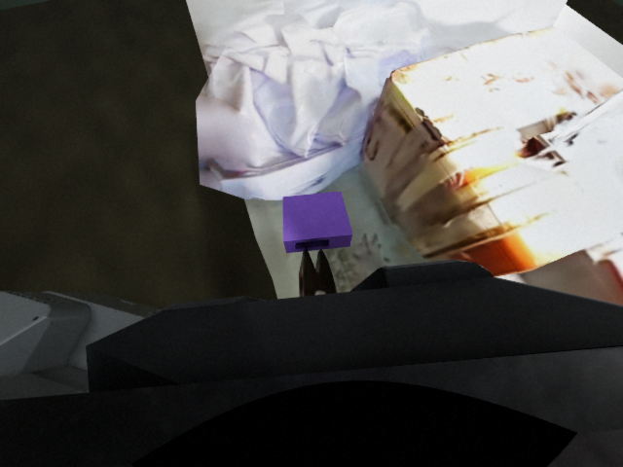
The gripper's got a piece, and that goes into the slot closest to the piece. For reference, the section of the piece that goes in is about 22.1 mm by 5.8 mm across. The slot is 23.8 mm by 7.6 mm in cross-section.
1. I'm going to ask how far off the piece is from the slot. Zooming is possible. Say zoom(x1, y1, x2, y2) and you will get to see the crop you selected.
zoom(260, 220, 360, 320)
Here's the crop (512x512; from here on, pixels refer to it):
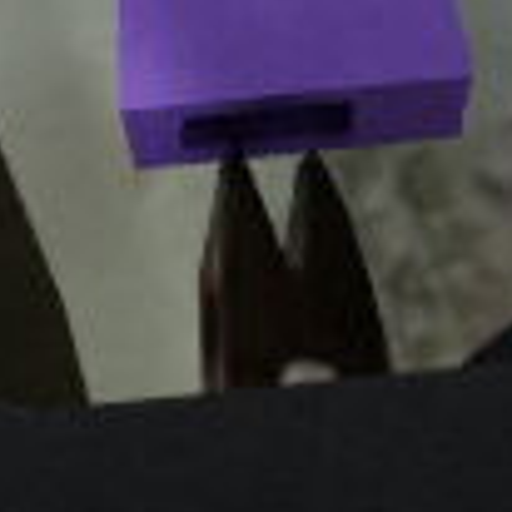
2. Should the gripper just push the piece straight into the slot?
Not yet. Roll the piece 24.3° counterclockwise, as seen from its rear end. Then guide it straight in.
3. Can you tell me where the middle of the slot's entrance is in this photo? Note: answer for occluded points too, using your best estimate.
(266, 125)
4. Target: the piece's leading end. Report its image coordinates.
(268, 150)
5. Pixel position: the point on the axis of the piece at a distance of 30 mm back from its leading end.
(295, 364)
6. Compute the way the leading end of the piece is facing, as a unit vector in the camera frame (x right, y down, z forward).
[-0.10, -0.78, 0.62]
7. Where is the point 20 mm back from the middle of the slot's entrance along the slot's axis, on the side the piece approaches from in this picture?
(281, 257)
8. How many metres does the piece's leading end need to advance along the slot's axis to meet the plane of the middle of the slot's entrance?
0.0037 m
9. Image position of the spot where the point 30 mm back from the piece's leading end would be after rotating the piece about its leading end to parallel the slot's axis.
(293, 364)
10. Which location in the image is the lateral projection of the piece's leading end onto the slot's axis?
(269, 148)
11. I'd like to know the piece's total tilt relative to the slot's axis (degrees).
0.5°
